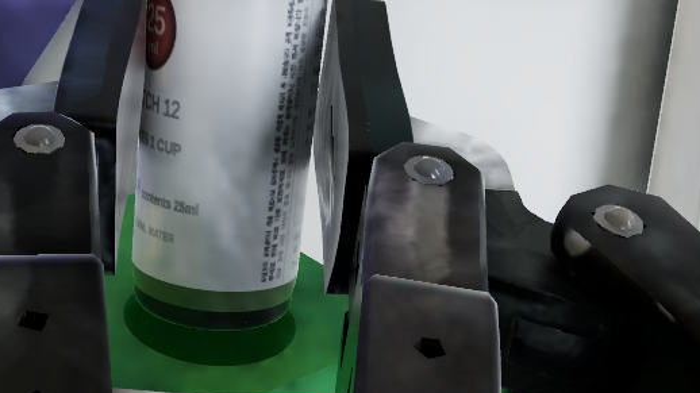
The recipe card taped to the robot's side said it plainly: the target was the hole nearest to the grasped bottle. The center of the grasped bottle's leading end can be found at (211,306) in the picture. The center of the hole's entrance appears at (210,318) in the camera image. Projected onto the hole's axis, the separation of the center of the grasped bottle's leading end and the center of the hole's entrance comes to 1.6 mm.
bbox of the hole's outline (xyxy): [123, 275, 295, 366]
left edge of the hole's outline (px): (123,308)
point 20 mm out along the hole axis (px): (224,195)
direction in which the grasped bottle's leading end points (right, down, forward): [-0.09, 0.93, 0.35]
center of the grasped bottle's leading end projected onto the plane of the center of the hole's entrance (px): (210,315)
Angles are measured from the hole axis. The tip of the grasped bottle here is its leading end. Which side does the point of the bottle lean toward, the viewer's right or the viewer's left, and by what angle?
The viewer's right, 2°
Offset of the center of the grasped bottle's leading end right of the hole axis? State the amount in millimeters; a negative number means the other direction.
0.0
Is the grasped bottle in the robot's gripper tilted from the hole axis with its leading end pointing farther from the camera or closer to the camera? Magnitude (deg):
closer, 9 deg
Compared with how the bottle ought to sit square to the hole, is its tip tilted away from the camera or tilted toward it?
Toward it
